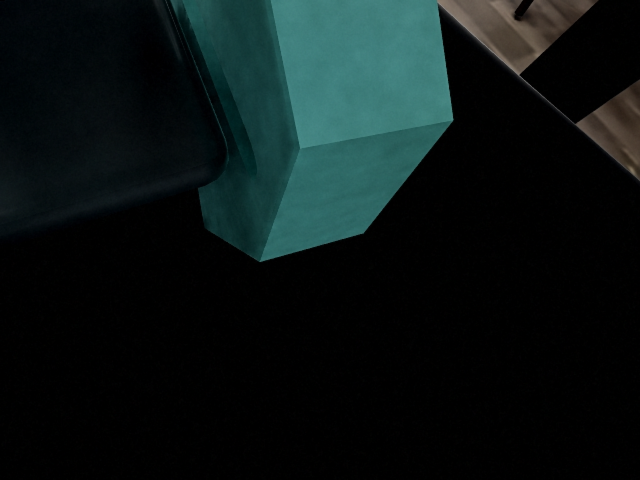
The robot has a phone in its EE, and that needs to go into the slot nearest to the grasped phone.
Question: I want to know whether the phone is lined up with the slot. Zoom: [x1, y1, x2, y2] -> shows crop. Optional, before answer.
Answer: [0, 0, 390, 390]
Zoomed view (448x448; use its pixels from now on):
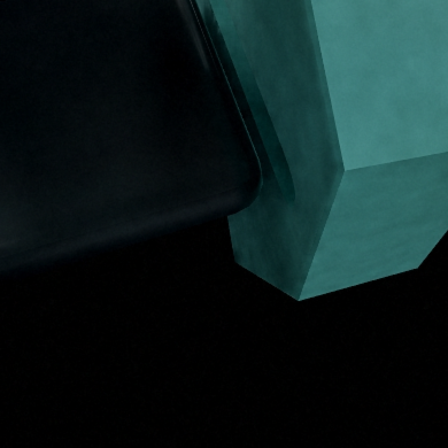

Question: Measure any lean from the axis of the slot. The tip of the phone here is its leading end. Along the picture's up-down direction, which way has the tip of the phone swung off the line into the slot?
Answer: Upward

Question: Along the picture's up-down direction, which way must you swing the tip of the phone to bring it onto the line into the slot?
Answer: Downward

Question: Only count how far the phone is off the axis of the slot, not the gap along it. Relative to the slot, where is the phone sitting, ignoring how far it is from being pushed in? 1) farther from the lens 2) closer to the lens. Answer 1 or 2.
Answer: 1

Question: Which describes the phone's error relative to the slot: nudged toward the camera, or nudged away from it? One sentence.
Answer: It's nudged away from the camera.

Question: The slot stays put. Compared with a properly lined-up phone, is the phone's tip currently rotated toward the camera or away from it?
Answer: The tip is rotated 6° toward the camera.

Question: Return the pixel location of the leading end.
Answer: (225, 76)

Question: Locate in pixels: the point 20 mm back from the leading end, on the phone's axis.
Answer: (132, 99)

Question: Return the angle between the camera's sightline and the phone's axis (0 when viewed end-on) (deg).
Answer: 85

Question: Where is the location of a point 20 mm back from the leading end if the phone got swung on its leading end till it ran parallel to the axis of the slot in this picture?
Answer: (127, 86)

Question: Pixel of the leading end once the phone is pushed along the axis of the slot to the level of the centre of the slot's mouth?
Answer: (236, 75)

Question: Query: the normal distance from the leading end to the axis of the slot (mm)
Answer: 7.5
